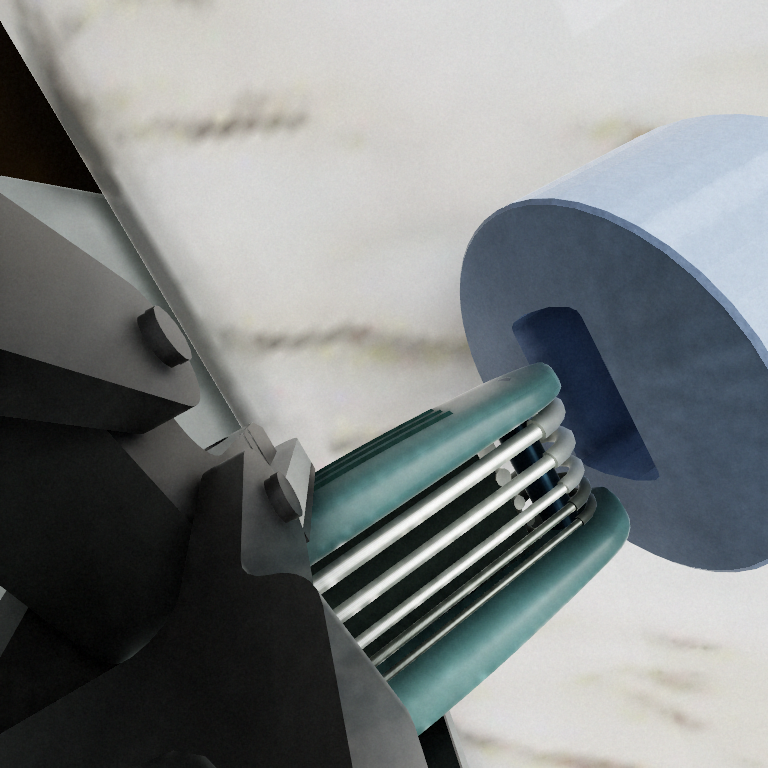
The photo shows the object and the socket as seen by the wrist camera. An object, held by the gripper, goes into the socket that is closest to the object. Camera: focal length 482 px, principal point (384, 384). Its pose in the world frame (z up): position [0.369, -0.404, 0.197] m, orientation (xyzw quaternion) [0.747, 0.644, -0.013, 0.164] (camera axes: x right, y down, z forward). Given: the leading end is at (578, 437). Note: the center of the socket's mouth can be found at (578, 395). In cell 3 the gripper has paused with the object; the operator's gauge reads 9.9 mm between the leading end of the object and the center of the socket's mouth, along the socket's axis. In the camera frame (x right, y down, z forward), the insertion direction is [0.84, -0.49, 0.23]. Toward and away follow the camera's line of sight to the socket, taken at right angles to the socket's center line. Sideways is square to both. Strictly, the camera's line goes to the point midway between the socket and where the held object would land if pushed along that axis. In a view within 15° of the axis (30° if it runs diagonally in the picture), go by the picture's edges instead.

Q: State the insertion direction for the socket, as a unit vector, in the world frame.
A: [-0.29, 0.80, -0.52]
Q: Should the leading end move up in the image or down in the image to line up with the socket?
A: up
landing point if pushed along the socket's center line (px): (615, 412)
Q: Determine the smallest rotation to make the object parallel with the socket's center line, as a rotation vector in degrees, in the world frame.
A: [0, 0, 0]
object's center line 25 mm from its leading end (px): (478, 508)
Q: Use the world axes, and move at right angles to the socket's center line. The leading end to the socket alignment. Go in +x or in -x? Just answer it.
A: -x
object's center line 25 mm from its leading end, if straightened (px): (477, 507)
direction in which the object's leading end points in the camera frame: [0.84, -0.50, 0.22]
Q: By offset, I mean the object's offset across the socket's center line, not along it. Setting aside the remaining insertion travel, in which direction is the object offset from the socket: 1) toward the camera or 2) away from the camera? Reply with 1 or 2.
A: 1
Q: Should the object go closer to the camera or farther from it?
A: Farther
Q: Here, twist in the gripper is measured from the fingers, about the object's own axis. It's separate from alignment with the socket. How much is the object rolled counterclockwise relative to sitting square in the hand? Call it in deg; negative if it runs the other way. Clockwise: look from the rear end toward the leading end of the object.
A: 1
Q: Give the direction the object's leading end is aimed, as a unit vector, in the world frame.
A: [-0.30, 0.80, -0.52]
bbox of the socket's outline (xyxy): [506, 299, 666, 487]
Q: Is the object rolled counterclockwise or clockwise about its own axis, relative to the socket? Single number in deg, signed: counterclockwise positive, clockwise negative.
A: -1
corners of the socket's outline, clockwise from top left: (506, 319), (573, 299), (666, 487), (582, 468)
